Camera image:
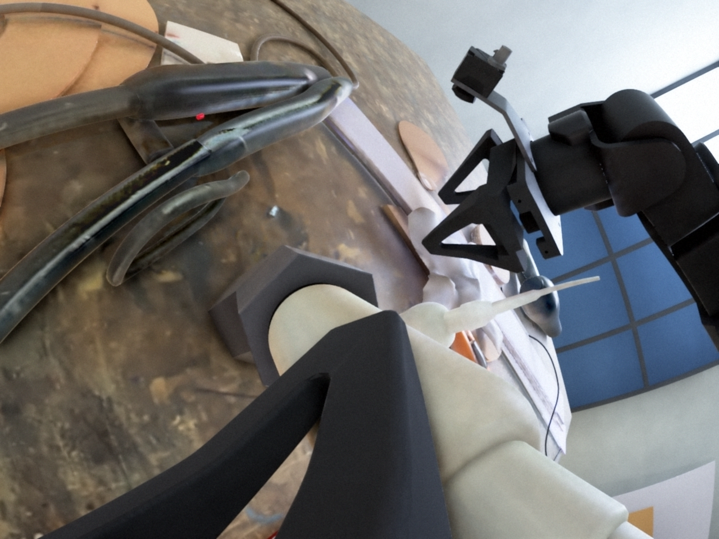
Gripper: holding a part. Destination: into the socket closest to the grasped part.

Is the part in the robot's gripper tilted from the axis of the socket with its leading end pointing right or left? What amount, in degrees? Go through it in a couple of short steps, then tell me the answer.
Leading end at (318, 333)
50 mm back along its center line: (391, 414)
If it were straight, that would be at (388, 417)
The difference has a component of 2.9 px right
At about 4.84 px/mm, that's 2.9 / 4.84 = 0.6 mm
Its tail end leans asin(0.6 / 50) = 1° that way, so its leading end points left
Answer: 1 degree left
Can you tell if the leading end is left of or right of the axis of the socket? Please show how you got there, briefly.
Leading end at (318, 333), socket at (317, 331)
Gap along the axis ≈ 7.2 mm
Pushed straight in, it lands at (313, 326)
Its miss has a component of 4.1 px left
Scale that way ≈ 2.86 px/mm
Offset = 4.1 / 2.86 = 1.4 mm
Answer: left
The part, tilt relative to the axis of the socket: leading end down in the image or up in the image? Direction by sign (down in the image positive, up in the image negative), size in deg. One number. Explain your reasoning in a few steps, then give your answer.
Leading end at (318, 333)
50 mm back along its center line: (391, 414)
If it were straight, that would be at (388, 417)
The difference has a component of 3.0 px up in the image
At about 4.2 px/mm, that's 3.0 / 4.2 = 0.7 mm
Its tail end leans asin(0.7 / 50) = 1° that way, so its leading end points down in the image
Answer: 1
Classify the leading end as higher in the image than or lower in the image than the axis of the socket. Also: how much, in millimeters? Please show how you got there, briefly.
Leading end at (318, 333), socket at (317, 331)
Gap along the axis ≈ 7.2 mm
Pushed straight in, it lands at (313, 326)
Its miss has a component of 5.0 px up in the image
Scale that way ≈ 2.76 px/mm
Offset = 5.0 / 2.76 = 1.8 mm
Answer: 1.8 mm higher
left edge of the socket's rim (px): (268, 336)
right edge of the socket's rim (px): (363, 325)
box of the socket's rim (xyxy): [268, 282, 363, 375]
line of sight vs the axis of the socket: 24 degrees
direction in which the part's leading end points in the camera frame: [-0.38, -0.14, 0.91]
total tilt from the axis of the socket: 1 degree
